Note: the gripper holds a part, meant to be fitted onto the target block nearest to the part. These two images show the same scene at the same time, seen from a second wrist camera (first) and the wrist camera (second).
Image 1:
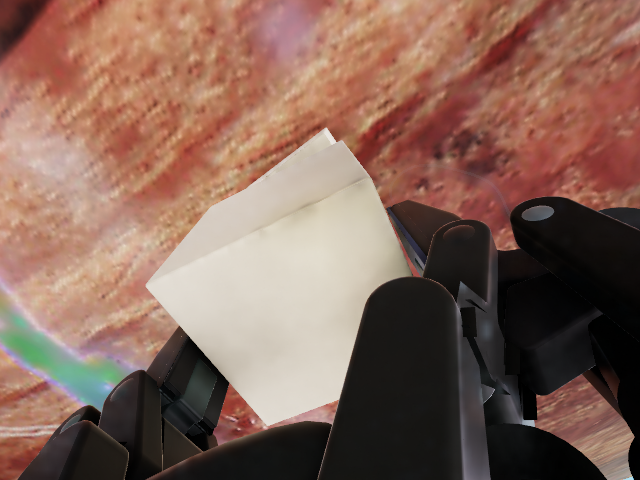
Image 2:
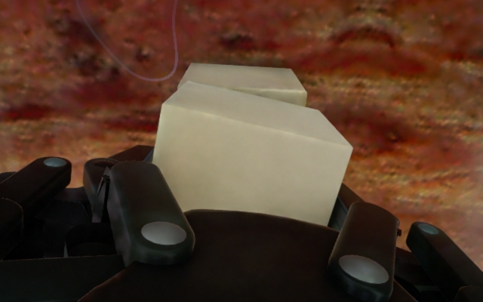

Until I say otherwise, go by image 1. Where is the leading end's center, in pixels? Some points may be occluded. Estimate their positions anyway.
(307, 235)
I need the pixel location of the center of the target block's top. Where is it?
(309, 228)
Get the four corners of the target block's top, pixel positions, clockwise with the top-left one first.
(216, 213), (324, 131), (400, 243), (298, 307)
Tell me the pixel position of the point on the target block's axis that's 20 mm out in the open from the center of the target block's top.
(306, 245)
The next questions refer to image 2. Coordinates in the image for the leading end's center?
(239, 156)
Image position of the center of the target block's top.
(239, 149)
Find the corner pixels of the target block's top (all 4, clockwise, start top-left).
(177, 83), (308, 91), (293, 207), (176, 202)
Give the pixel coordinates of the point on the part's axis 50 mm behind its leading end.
(238, 201)
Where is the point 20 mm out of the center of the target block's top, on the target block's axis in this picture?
(239, 166)
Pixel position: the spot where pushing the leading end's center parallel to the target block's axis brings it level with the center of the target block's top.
(239, 150)
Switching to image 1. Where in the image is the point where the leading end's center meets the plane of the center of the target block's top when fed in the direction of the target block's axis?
(309, 228)
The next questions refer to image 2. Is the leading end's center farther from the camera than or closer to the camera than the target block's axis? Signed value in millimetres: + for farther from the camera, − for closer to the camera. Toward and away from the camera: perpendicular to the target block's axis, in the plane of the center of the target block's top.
0.2
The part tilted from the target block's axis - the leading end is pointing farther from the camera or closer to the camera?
farther
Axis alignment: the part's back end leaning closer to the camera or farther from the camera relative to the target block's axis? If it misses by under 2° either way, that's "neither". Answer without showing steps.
closer
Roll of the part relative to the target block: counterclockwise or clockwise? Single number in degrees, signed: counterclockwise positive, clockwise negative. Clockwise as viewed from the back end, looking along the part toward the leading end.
-10
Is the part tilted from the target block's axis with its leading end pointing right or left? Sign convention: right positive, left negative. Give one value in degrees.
1
